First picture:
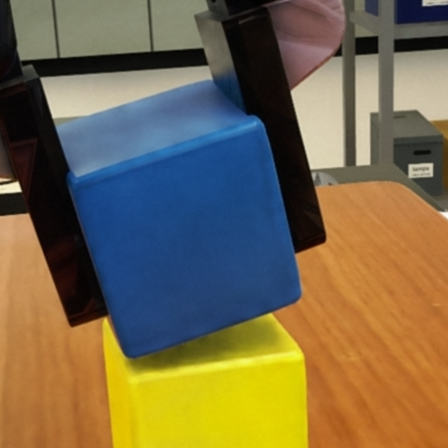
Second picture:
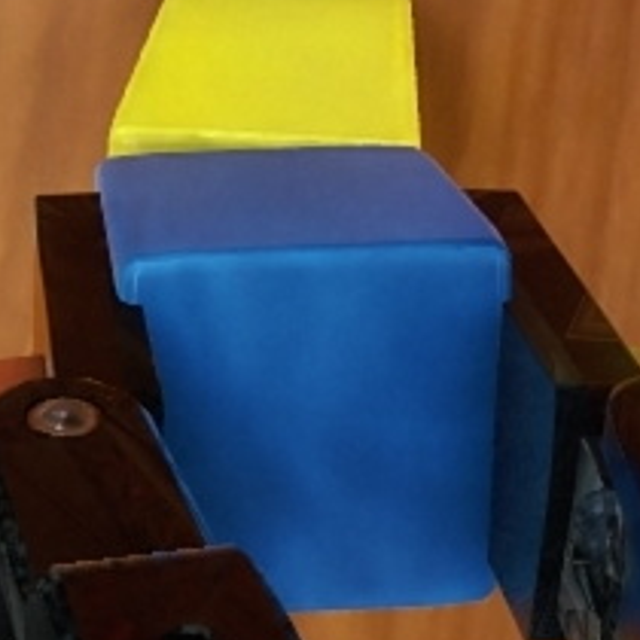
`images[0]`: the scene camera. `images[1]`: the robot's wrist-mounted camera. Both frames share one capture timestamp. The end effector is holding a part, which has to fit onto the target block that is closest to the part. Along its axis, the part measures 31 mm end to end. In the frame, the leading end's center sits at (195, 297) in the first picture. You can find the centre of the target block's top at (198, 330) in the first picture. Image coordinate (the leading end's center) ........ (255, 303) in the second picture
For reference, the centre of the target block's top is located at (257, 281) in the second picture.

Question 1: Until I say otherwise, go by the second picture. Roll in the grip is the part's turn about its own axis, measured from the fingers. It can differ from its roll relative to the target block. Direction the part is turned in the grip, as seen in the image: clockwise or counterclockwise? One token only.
counterclockwise

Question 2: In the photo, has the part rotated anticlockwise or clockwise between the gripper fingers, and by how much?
It has rotated 2° anticlockwise between the fingers.

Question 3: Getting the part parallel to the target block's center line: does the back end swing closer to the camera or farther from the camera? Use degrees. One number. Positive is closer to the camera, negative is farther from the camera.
-5

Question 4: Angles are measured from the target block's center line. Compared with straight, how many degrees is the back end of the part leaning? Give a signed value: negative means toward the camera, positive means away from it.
-5°

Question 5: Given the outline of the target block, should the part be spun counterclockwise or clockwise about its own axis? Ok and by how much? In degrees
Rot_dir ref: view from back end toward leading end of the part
clockwise, 1 degree

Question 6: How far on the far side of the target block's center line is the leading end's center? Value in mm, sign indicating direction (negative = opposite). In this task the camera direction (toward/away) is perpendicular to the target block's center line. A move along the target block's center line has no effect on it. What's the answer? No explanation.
-0.5
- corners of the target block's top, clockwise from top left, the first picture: (99, 312), (258, 291), (307, 351), (126, 377)
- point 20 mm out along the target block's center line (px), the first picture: (191, 216)
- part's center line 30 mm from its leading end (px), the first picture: (148, 128)
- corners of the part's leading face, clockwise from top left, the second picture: (89, 148), (423, 138), (414, 451), (93, 463)
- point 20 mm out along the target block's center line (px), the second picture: (243, 373)
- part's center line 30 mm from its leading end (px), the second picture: (312, 435)
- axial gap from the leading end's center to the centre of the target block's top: 6.2 mm
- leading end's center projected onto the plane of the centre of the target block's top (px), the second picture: (259, 277)
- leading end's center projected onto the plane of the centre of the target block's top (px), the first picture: (197, 331)
